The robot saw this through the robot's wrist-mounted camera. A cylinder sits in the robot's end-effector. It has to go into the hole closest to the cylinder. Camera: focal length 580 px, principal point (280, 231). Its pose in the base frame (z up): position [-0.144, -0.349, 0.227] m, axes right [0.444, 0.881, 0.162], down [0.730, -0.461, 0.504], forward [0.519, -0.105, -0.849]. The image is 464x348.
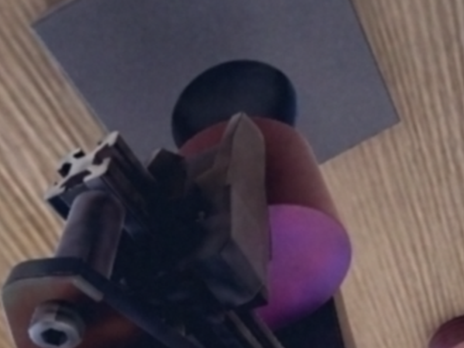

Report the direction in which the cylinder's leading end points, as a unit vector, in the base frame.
[-0.10, 0.02, -1.00]

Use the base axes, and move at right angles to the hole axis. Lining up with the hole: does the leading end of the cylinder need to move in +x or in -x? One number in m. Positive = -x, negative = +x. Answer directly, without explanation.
-0.005

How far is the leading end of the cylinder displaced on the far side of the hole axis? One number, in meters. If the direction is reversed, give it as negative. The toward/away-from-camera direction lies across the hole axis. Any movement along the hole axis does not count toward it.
-0.004

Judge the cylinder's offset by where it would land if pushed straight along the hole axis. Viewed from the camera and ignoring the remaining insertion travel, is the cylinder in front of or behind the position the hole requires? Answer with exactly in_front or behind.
in_front

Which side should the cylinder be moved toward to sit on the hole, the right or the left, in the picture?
right

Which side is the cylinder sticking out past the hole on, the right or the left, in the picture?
left

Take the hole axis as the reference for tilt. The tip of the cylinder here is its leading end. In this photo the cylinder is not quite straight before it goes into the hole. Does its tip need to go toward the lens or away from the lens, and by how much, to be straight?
Away from the lens, 6°

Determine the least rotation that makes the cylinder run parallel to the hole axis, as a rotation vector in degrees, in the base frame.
[-1, -6, 0]

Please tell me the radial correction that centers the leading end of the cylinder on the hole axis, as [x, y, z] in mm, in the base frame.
[4.6, 2.6, 0.0]
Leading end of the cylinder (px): (238, 179)
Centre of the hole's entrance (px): (235, 119)
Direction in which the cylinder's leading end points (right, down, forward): [-0.18, -0.58, 0.79]
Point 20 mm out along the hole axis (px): (241, 140)
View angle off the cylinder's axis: 32 degrees
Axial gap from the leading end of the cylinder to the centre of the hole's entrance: 0.055 m
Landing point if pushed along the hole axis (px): (222, 111)
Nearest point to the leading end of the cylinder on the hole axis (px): (255, 187)
